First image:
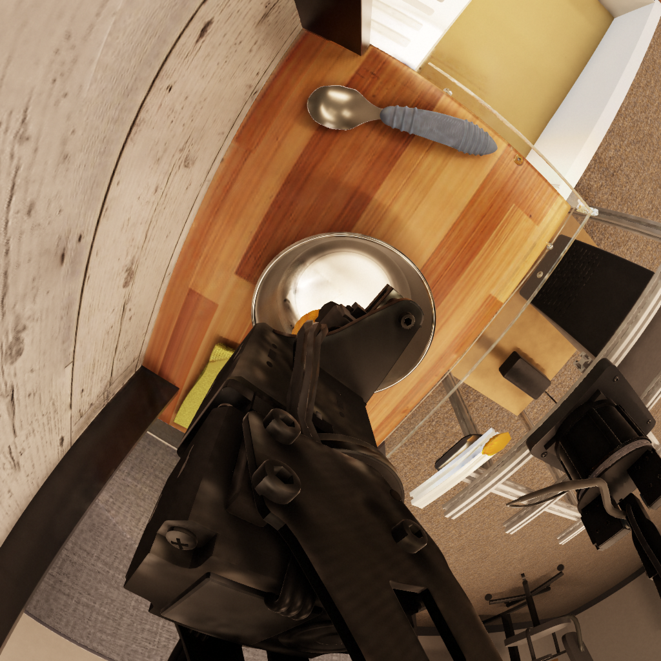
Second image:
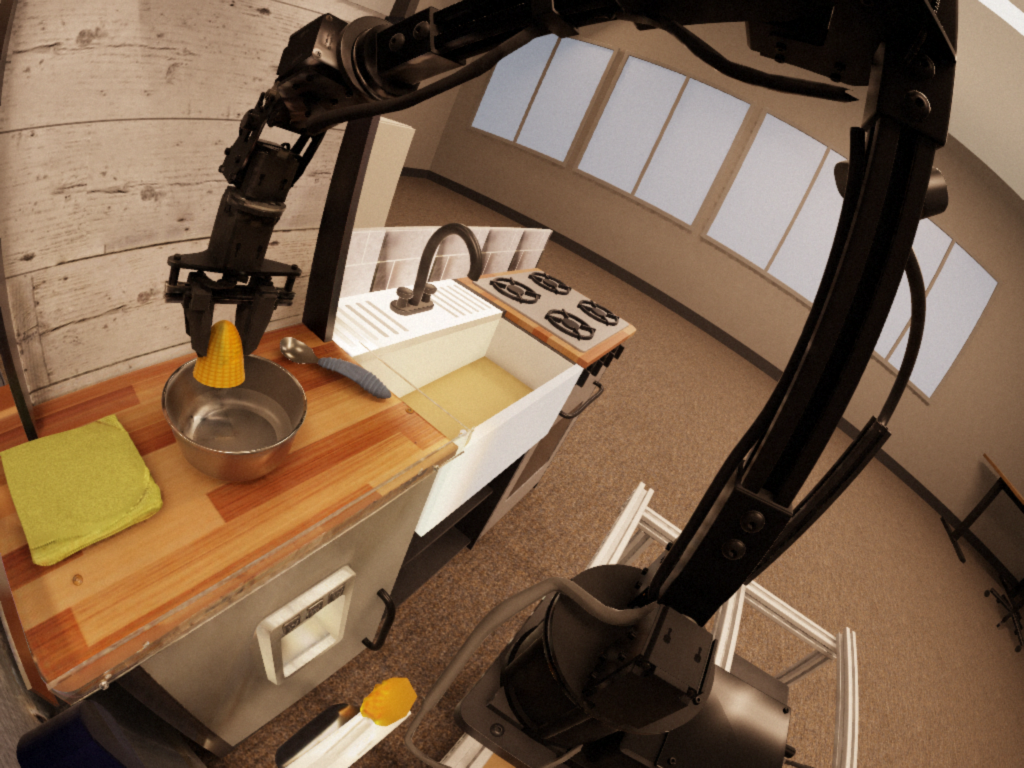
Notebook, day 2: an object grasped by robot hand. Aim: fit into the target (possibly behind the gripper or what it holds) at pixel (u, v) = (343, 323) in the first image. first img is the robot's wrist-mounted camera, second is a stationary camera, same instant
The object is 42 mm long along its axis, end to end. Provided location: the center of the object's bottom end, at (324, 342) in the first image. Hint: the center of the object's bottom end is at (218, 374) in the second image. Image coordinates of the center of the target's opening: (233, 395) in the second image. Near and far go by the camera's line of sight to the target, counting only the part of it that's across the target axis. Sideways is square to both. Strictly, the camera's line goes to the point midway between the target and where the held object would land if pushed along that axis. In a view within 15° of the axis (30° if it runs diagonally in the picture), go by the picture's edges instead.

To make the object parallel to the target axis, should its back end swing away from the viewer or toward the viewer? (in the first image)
away

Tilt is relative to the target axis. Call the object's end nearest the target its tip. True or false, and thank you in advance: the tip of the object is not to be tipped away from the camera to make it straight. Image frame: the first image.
True

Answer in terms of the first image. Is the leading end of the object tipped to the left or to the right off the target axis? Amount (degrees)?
2 degrees right

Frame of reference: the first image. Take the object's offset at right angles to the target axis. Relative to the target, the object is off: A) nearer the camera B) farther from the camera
B

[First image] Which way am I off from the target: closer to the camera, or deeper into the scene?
Deeper into the scene.
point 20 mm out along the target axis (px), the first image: (343, 338)
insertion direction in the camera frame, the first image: [0.04, -0.43, 0.90]
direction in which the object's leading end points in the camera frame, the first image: [0.05, -0.23, 0.97]
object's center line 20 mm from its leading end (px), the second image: (221, 349)
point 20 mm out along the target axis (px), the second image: (234, 374)
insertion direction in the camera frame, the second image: [-0.37, 0.79, 0.50]
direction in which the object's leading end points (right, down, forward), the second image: [-0.35, 0.89, 0.31]
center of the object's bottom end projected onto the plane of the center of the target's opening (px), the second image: (219, 393)
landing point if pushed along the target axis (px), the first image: (326, 329)
